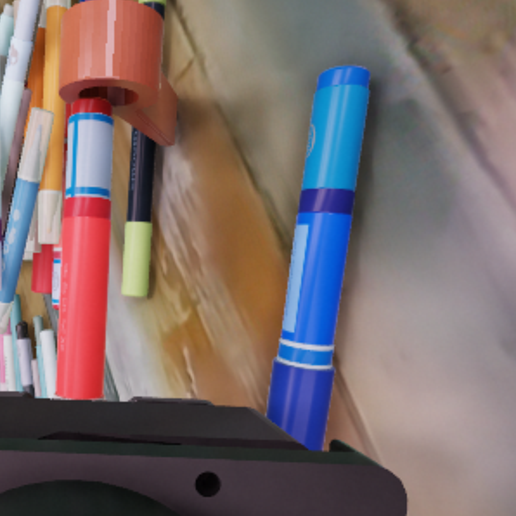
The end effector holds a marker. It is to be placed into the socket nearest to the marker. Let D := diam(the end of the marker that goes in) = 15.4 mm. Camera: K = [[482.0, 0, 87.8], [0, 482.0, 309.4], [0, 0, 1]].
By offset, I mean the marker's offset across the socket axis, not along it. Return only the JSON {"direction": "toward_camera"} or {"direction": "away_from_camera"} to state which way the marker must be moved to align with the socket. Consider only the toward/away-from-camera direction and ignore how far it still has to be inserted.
{"direction": "toward_camera"}
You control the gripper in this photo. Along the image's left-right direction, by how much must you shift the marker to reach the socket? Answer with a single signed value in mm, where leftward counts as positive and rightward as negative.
-5.4 mm
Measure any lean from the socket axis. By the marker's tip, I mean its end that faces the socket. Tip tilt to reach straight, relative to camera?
4° toward the camera.
